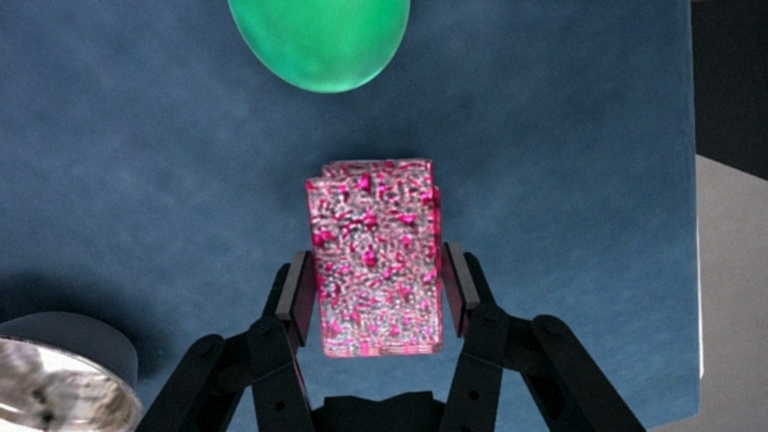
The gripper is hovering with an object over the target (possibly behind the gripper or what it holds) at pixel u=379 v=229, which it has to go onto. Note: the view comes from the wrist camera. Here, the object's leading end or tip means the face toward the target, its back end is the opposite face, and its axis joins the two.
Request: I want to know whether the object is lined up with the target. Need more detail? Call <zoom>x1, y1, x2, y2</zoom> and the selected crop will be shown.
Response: <zoom>200, 52, 580, 432</zoom>
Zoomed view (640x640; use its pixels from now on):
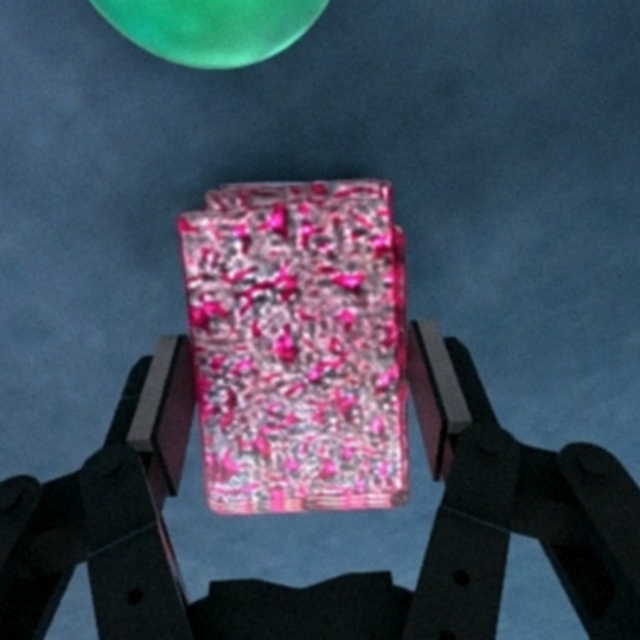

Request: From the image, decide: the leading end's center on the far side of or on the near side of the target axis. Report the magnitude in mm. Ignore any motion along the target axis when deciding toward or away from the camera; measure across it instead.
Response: near side, 0.9 mm

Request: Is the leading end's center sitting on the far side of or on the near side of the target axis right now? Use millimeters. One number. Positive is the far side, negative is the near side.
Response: -0.9

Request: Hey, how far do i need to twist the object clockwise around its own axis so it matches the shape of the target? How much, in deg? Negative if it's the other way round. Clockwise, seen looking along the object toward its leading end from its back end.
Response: -1.2

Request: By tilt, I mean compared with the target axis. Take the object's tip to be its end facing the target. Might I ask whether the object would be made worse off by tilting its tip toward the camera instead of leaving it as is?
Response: No

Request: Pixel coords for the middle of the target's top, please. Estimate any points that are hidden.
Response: x=302, y=298

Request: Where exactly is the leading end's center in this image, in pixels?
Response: x=306, y=375

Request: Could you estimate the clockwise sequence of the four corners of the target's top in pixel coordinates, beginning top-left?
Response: x=200, y=191, x=383, y=177, x=380, y=381, x=238, y=392

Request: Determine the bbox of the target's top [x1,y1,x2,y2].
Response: [200, 177, 383, 392]

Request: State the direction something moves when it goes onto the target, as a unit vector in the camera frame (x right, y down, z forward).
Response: [-0.04, -0.52, 0.85]

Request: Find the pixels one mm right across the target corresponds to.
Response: 2.7

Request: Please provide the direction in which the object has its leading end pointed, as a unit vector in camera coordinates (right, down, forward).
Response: [0.00, -0.16, 0.99]

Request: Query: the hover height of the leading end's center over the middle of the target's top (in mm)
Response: 42.6 mm

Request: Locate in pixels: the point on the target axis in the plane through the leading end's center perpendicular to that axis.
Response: x=306, y=377

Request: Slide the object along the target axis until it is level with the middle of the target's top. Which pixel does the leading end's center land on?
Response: x=302, y=296
